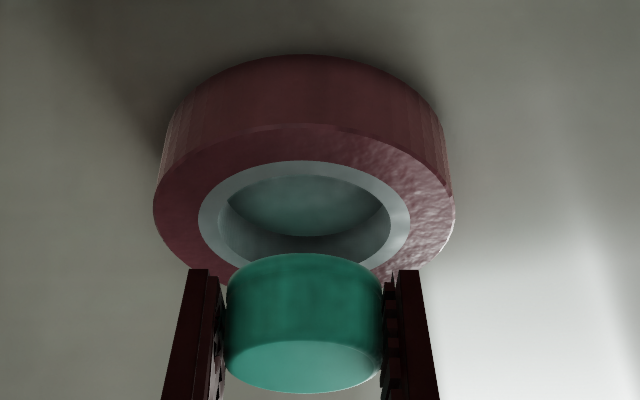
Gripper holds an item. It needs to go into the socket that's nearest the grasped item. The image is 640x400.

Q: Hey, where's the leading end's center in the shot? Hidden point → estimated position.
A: [304, 292]
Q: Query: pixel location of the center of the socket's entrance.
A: [304, 229]
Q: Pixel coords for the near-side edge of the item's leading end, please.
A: [305, 252]
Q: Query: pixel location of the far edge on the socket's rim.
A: [303, 273]
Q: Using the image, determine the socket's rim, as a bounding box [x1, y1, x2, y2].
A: [217, 174, 390, 273]
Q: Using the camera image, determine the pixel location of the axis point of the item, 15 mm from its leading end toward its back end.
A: [303, 358]
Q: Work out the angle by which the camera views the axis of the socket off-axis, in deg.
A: 55.4°
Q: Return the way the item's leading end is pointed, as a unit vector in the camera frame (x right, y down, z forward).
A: [0.00, -0.82, 0.57]
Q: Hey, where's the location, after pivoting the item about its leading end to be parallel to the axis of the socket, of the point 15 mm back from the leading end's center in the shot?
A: [303, 357]
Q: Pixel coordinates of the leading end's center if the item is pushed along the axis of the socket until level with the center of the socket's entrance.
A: [305, 257]
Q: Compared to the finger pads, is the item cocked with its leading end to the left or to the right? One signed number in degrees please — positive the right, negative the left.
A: -0.3
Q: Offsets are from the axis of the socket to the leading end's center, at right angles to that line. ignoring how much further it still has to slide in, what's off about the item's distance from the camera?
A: it's too far
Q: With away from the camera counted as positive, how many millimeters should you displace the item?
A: -11 mm
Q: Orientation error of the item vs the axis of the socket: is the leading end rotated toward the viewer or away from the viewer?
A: Toward
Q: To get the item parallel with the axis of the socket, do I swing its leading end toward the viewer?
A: No
